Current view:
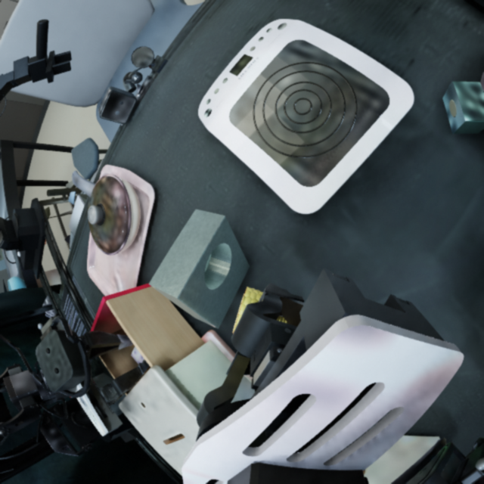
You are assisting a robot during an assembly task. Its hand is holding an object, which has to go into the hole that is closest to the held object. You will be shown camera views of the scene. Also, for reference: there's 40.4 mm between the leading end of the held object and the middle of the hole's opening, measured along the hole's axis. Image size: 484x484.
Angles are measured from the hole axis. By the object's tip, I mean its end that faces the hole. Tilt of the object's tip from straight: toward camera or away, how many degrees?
Toward, 20°
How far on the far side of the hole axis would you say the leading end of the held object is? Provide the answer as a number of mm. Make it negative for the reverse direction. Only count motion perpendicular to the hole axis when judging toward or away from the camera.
-24.7
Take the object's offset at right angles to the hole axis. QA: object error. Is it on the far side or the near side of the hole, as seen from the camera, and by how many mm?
Near side, 24.7 mm
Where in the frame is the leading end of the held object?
(238, 313)
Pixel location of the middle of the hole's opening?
(218, 266)
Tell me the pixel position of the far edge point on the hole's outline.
(228, 271)
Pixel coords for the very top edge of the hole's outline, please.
(227, 244)
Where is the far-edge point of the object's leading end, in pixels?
(239, 312)
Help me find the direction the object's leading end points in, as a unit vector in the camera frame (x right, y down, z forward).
[-0.96, -0.26, 0.08]
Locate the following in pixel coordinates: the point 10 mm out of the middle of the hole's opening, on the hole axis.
(229, 270)
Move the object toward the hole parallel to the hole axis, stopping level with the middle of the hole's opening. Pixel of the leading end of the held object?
(191, 293)
